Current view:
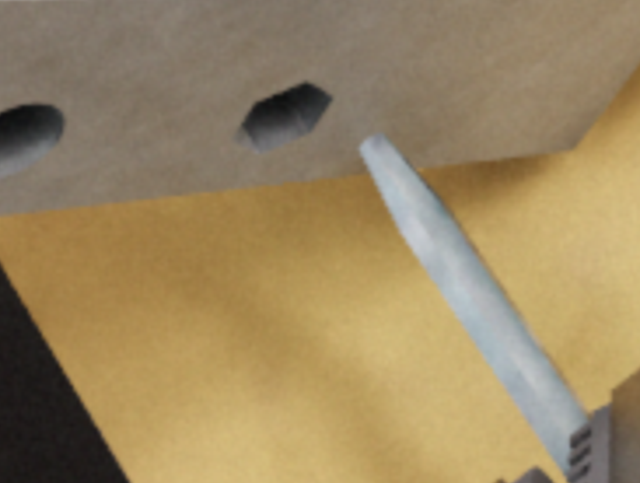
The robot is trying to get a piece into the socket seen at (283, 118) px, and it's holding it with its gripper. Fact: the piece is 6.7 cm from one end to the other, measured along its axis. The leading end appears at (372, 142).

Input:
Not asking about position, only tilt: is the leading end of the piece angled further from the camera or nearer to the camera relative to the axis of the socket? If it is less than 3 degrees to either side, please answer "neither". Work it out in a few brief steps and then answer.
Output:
Leading end at (372, 142)
20 mm back along its center line: (510, 344)
If it were straight, that would be at (501, 342)
The difference has a component of 7.7 px further from the camera
At about 4.9 px/mm, that's 7.7 / 4.9 = 1.6 mm
Its rear end leans asin(1.6 / 20) = 5° that way, so its leading end points nearer to the camera
Answer: nearer

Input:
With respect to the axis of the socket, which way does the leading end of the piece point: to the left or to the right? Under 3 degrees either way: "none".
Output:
none

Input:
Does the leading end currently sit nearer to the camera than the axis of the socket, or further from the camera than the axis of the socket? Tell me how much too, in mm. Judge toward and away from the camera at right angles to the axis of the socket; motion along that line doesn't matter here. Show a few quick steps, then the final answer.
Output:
Leading end at (372, 142), socket at (283, 118)
Gap along the axis ≈ 1.6 mm
Pushed straight in, it lands at (362, 127)
Its miss has a component of 49.9 px further from the camera
Scale that way ≈ 6.24 px/mm
Offset = 49.9 / 6.24 = 8.0 mm
Answer: further, 8.0 mm

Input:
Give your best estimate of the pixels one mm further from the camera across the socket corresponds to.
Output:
6.5

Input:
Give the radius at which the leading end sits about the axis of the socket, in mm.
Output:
9.3 mm
